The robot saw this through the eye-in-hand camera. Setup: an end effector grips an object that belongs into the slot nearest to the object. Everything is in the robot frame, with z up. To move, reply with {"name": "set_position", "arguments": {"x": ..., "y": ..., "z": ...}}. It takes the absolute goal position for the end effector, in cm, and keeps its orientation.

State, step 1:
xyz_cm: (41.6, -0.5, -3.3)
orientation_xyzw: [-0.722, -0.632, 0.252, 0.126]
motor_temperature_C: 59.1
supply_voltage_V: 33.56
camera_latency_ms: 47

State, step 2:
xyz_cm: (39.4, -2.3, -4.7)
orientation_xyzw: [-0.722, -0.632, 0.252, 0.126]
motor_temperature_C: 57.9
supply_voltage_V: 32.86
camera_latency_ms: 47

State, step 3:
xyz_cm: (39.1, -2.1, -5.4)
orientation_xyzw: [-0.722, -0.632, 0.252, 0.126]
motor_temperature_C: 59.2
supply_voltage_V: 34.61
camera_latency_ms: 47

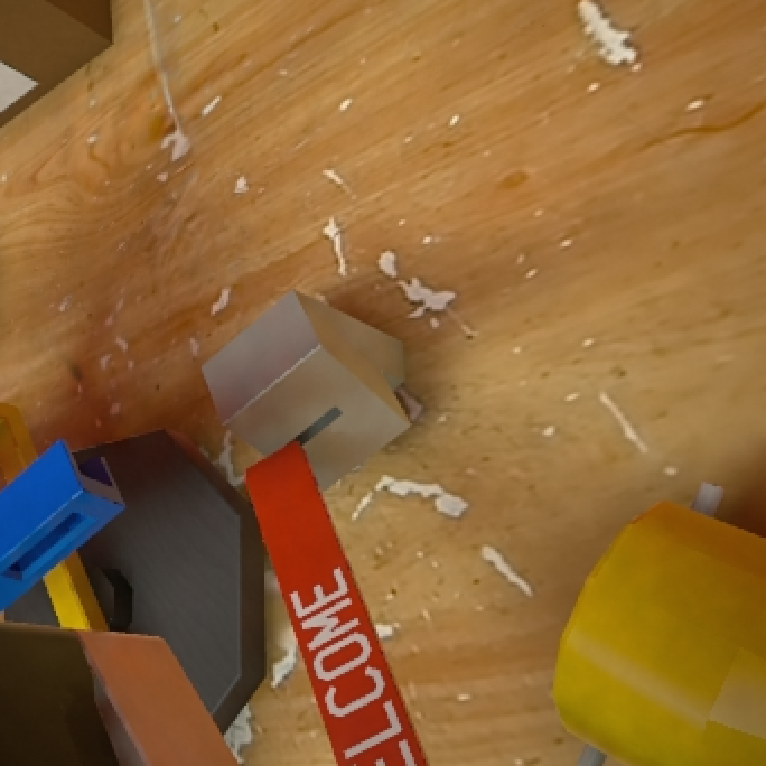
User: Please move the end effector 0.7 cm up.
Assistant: {"name": "set_position", "arguments": {"x": 39.1, "y": -2.1, "z": -4.7}}
